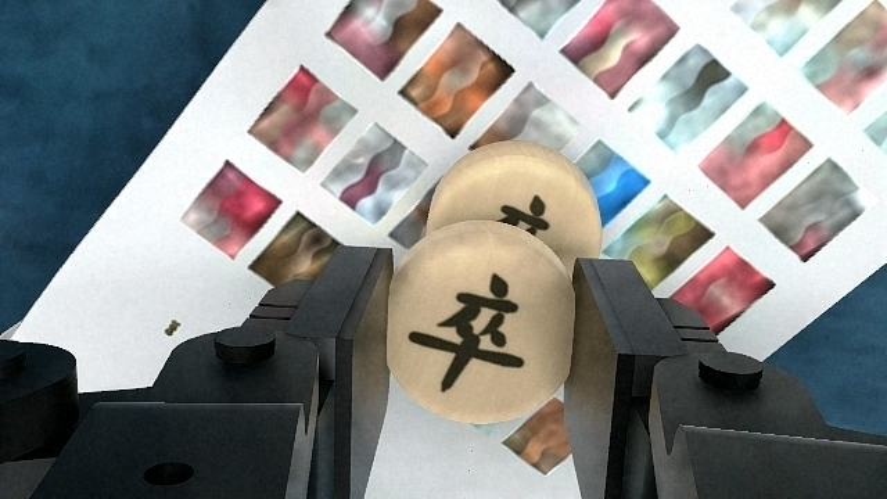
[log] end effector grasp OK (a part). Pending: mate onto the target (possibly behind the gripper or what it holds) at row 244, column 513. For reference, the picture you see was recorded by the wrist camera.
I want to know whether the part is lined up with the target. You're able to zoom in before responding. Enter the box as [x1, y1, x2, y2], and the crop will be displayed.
[260, 50, 650, 440]
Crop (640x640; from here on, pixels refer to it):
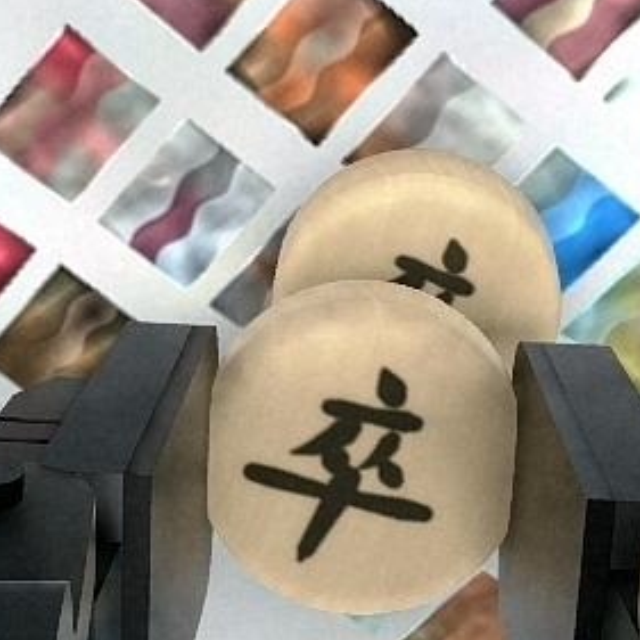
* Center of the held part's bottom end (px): x=361, y=425
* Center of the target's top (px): x=415, y=319
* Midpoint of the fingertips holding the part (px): x=359, y=486
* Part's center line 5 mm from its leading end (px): x=360, y=446
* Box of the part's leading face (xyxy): [207, 276, 516, 567]
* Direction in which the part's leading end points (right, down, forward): [0.04, -0.28, 0.96]
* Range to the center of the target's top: 13.6 cm
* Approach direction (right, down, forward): [0.07, -0.44, 0.90]
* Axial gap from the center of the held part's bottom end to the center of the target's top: 11.4 mm
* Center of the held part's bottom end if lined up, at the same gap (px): x=415, y=380
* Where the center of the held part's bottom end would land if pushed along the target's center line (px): x=365, y=361
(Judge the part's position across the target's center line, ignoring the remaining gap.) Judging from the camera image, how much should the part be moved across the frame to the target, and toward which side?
4.3 mm toward the right
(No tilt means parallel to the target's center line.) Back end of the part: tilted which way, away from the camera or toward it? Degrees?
Toward the camera, 10°
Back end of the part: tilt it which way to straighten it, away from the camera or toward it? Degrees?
Away from the camera, 10°
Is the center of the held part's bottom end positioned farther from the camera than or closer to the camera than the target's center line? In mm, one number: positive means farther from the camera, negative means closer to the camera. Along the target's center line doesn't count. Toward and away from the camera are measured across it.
+4.4
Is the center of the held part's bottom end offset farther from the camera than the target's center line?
Yes
